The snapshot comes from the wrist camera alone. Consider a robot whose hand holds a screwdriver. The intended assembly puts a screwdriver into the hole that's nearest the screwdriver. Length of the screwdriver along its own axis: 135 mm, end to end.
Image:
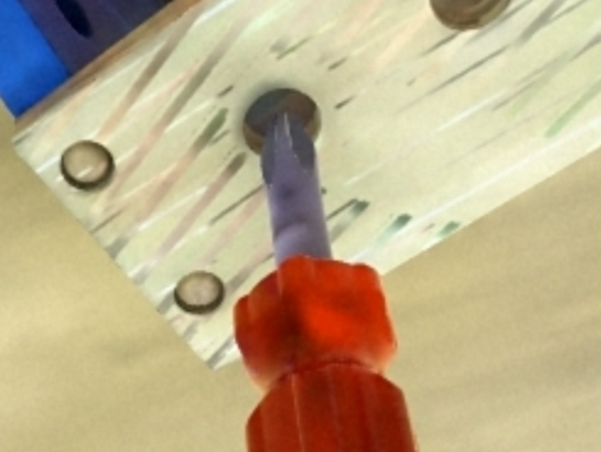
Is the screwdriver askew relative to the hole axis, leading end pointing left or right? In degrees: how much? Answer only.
1° right
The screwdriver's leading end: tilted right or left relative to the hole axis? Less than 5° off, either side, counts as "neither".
neither
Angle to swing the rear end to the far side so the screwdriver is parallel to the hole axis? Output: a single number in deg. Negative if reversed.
-6
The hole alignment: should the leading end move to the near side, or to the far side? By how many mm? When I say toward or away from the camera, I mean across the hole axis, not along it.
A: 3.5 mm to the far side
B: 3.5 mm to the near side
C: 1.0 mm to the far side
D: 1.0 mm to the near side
A
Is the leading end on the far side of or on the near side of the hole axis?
near side
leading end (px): (283, 121)
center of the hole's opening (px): (282, 125)
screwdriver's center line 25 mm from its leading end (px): (294, 201)
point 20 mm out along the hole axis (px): (291, 177)
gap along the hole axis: 5.1 mm
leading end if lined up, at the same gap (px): (284, 138)
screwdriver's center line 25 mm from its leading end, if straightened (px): (295, 189)
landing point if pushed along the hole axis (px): (280, 108)
